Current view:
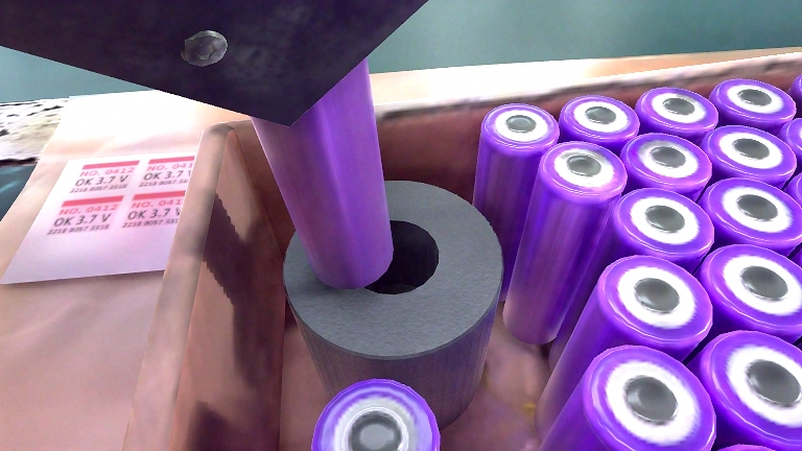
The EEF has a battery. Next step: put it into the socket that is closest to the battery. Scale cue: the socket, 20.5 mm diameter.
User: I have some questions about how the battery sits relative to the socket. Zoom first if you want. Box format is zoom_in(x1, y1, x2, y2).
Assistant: zoom_in(240, 10, 580, 350)
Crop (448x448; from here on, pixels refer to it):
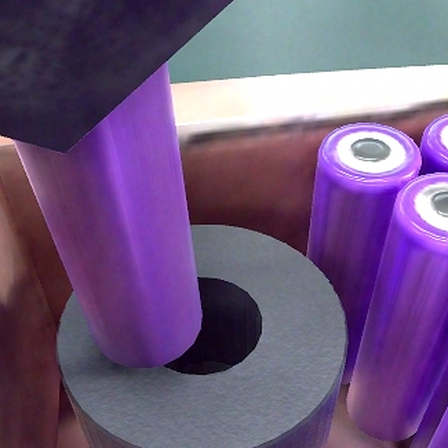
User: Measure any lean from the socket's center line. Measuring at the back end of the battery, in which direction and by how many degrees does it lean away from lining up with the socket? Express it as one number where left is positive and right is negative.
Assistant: +2.2°
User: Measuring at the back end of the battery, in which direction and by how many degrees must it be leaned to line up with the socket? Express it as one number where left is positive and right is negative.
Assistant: -2.2°
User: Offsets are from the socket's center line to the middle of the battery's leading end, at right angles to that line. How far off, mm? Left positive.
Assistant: 9 mm
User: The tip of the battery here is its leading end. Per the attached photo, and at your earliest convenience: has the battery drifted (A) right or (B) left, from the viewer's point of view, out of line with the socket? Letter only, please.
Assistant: B
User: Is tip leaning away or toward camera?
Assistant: away
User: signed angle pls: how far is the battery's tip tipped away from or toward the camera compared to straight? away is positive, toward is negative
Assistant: +3.5°
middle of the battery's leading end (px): (148, 323)
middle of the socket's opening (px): (201, 323)
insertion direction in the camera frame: [0.04, 0.66, 0.75]
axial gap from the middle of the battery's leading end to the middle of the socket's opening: 2 mm
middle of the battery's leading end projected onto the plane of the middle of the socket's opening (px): (149, 331)
